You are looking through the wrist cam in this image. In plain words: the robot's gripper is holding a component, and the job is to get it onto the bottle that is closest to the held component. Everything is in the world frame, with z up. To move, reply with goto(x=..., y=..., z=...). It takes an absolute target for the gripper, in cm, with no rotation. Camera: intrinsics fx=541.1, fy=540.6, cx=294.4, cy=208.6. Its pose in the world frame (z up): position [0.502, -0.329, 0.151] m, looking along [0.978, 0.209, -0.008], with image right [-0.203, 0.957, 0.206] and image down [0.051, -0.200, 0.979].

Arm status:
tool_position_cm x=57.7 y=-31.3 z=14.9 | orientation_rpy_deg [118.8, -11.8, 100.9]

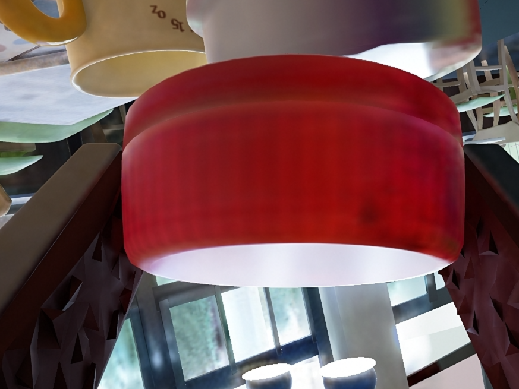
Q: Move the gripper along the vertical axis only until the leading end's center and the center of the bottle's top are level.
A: goto(x=57.7, y=-31.3, z=14.3)
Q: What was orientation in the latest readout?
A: [118.8, -11.8, 100.9]
